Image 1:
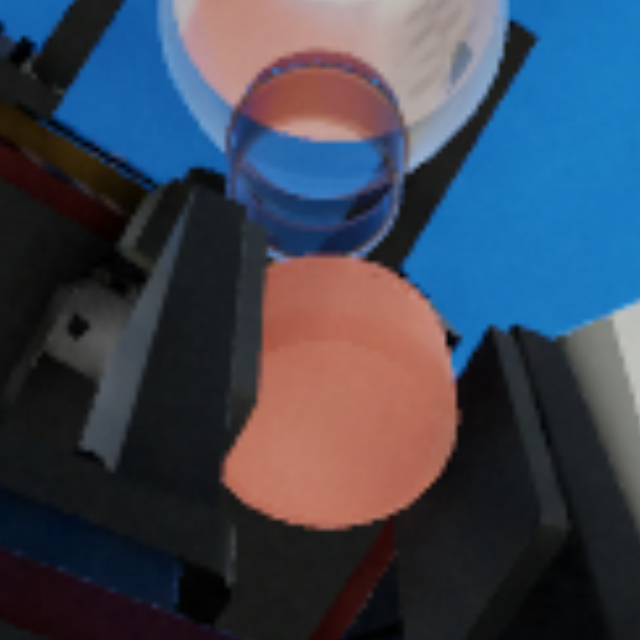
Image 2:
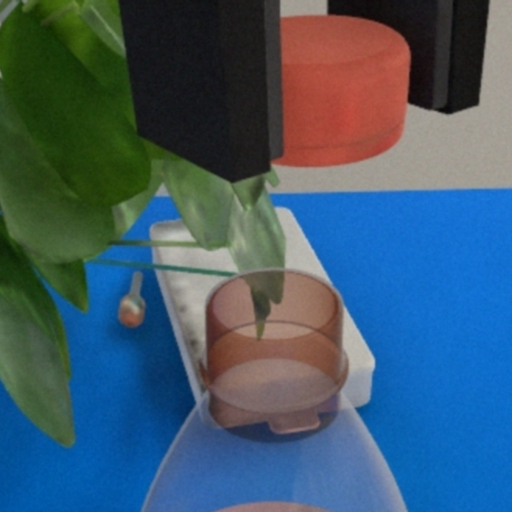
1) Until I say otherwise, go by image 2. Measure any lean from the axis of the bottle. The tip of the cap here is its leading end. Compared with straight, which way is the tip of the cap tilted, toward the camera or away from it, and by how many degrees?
Toward the camera, 2°

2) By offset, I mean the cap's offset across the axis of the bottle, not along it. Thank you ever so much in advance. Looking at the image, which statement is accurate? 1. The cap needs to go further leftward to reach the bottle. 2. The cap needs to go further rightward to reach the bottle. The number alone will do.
1
